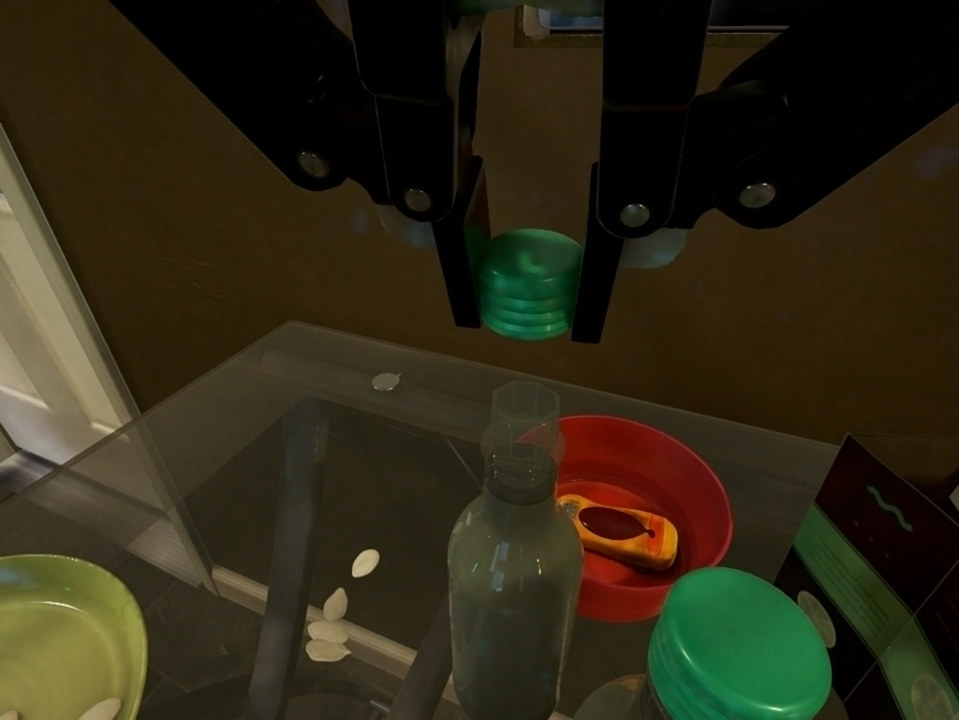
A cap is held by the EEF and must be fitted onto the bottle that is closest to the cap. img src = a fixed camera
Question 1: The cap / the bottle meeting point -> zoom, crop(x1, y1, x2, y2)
crop(420, 250, 670, 500)
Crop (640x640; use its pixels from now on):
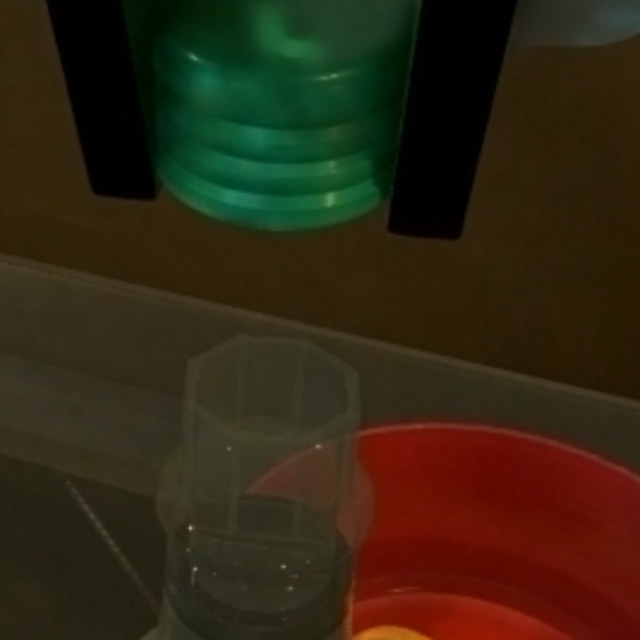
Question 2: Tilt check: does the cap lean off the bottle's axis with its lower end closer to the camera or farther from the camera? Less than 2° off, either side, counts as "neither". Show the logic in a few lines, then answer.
If it were straight, the cap would be seen about 63° from end-on
It's seen about 55° from end-on
Its back end leans 63 - 55 = 8° closer to the camera, so its lower end points farther from the camera
=> farther
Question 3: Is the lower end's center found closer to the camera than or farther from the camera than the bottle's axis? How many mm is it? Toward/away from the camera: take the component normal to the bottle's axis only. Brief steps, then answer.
Lower end at (279, 154), bottle at (271, 387)
Gap along the axis ≈ 27.4 mm
Pushed straight on, it lands at (265, 374)
Its miss has a component of 11.9 px farther from the camera
Scale that way ≈ 5.45 px/mm
Offset = 11.9 / 5.45 = 2.2 mm
=> farther, 2.2 mm
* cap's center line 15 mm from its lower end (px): (286, 21)
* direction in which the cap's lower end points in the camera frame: [0.02, 0.75, 0.66]
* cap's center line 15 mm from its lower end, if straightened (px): (288, 10)
